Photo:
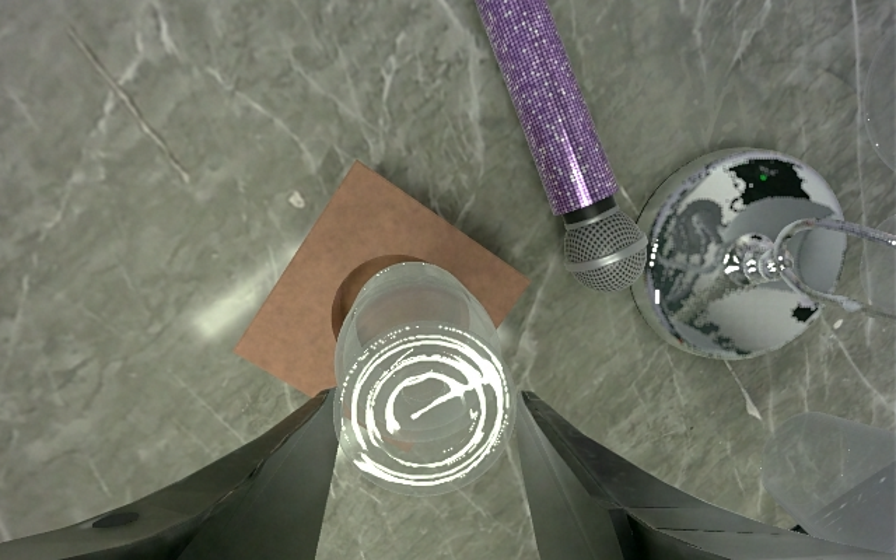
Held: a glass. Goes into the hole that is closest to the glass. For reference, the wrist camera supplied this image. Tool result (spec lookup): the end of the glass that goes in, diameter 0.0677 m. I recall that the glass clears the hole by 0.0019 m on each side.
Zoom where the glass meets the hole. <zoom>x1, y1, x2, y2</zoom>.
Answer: <zoom>270, 200, 560, 490</zoom>
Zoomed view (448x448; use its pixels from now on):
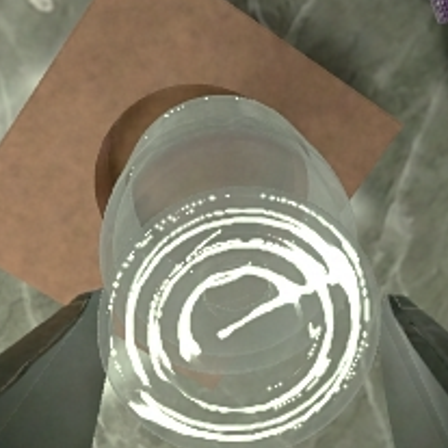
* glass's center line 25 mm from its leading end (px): (224, 207)
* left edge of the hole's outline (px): (94, 176)
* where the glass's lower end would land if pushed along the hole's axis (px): (221, 187)
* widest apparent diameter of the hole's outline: 201 px
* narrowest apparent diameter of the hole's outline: 192 px
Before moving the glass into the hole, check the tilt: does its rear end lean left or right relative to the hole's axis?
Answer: right
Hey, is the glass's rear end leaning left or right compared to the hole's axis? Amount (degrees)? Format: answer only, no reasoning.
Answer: 2.0° right
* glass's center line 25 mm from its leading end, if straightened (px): (221, 209)
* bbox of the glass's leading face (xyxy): [125, 94, 314, 279]
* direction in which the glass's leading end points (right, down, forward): [-0.11, -0.14, 0.98]
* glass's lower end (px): (221, 188)
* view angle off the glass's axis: 13.7°
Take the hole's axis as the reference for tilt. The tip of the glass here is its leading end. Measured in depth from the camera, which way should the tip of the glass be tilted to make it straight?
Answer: Toward the camera
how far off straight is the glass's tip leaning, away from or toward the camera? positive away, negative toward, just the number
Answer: +2.2°
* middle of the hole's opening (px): (195, 183)
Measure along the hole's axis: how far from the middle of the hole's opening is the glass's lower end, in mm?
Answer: Hard to tell at this size: probably 0 to 15 mm. A closer look would settle it.
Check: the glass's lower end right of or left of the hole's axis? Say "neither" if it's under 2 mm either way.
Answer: right
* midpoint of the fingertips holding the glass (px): (242, 278)
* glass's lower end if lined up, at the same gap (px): (195, 184)
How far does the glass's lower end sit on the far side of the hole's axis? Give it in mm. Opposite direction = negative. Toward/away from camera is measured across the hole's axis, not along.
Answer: 1.0
